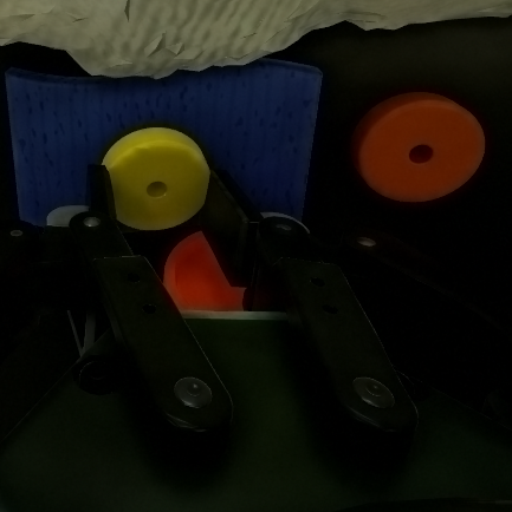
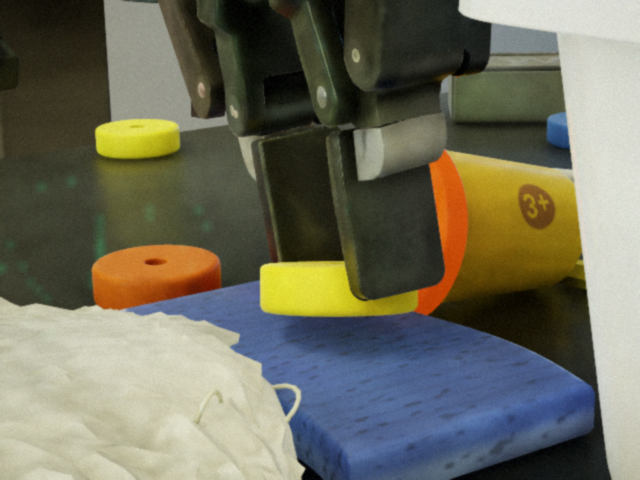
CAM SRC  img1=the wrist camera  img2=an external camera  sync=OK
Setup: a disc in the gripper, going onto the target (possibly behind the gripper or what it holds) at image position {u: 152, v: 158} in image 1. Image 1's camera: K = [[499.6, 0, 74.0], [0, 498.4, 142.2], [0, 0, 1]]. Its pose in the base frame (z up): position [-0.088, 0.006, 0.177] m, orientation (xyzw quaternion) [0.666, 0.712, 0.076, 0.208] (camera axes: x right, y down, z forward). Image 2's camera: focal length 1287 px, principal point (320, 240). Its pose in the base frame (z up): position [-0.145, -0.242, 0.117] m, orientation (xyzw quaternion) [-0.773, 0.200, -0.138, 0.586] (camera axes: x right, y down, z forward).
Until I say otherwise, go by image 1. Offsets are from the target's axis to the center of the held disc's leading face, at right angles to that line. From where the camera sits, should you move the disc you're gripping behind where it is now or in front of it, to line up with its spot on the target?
In front
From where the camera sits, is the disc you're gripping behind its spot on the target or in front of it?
Behind
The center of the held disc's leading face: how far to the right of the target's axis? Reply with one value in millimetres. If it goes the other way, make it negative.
0.3
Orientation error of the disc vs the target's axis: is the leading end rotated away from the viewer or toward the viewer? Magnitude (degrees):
7.5 deg toward
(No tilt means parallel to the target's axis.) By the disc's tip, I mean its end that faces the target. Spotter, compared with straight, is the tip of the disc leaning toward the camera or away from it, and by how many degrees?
Toward the camera, 7.5°
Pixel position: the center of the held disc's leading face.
(151, 171)
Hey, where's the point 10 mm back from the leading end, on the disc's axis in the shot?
(156, 188)
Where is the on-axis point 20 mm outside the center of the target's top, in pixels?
(149, 184)
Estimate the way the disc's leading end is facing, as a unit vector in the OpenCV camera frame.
[-0.02, -0.52, 0.86]
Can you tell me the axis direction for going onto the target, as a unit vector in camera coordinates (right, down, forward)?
[0.20, -0.38, 0.90]
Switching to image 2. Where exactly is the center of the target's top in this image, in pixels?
(333, 342)
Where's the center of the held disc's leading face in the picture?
(338, 310)
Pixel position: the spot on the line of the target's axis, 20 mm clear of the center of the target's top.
(332, 259)
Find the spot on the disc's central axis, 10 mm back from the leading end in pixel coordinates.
(338, 267)
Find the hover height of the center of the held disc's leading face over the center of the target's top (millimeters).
7.3
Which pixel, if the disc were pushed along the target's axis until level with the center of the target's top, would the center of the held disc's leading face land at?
(339, 340)
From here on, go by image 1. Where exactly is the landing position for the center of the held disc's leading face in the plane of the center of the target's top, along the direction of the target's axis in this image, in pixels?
(152, 162)
